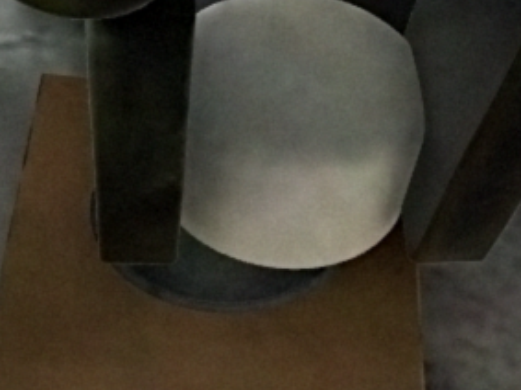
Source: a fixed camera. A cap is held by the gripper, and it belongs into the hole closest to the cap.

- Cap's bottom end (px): (280, 174)
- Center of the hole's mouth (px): (225, 207)
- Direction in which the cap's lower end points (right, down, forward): [-0.11, 0.57, 0.81]
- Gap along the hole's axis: 6.6 mm
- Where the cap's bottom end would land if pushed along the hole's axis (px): (276, 217)
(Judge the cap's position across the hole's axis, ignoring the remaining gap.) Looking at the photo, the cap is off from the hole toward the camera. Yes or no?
Yes
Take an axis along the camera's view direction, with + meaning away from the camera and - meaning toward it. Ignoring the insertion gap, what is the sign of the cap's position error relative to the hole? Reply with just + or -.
-
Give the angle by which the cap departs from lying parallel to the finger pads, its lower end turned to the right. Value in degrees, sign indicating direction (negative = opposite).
-1
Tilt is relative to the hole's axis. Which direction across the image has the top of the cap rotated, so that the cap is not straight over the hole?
Right
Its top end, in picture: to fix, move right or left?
left
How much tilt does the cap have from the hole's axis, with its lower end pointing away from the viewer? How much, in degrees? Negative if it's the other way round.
-1
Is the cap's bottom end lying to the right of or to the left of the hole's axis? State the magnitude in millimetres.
5.3 mm right
